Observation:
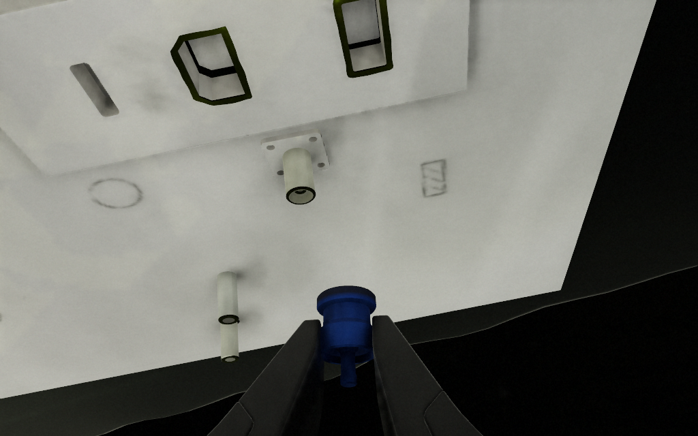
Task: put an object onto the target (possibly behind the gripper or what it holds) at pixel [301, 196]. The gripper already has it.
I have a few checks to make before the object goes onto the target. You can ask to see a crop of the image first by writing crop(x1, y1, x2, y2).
crop(170, 50, 550, 430)
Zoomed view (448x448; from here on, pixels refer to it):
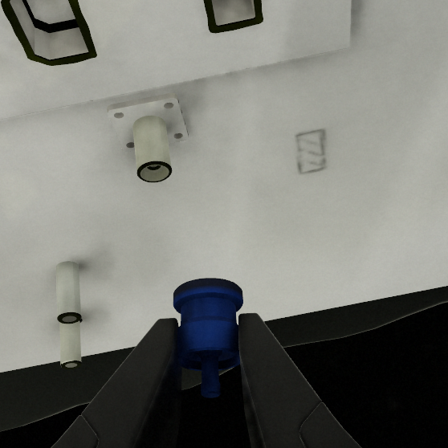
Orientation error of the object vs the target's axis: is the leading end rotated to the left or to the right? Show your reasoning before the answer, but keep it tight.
Leading end at (207, 291)
20 mm back along its center line: (210, 383)
If it were straight, that would be at (222, 381)
The difference has a component of 12.1 px to the left
At about 5.04 px/mm, that's 12.1 / 5.04 = 2.4 mm
Its back end leans asin(2.4 / 20) = 7° that way, so its leading end points to the right
Final answer: Right
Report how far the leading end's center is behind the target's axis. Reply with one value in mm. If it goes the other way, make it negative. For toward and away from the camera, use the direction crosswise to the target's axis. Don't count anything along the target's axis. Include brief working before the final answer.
Leading end at (207, 291), target at (154, 173)
Gap along the axis ≈ 35.6 mm
Pushed straight on, it lands at (187, 159)
Its miss has a component of 9.1 px toward the viewer
Scale that way ≈ 2.46 px/mm
Offset = 9.1 / 2.46 = 3.7 mm
Final answer: -3.7
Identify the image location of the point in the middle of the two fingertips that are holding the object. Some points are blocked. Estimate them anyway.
(214, 326)
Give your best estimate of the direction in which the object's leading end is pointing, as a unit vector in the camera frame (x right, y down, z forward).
[-0.02, -0.84, 0.54]
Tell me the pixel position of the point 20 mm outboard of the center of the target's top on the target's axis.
(163, 243)
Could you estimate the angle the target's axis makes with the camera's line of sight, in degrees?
54°
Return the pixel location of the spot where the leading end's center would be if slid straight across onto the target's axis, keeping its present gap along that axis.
(171, 304)
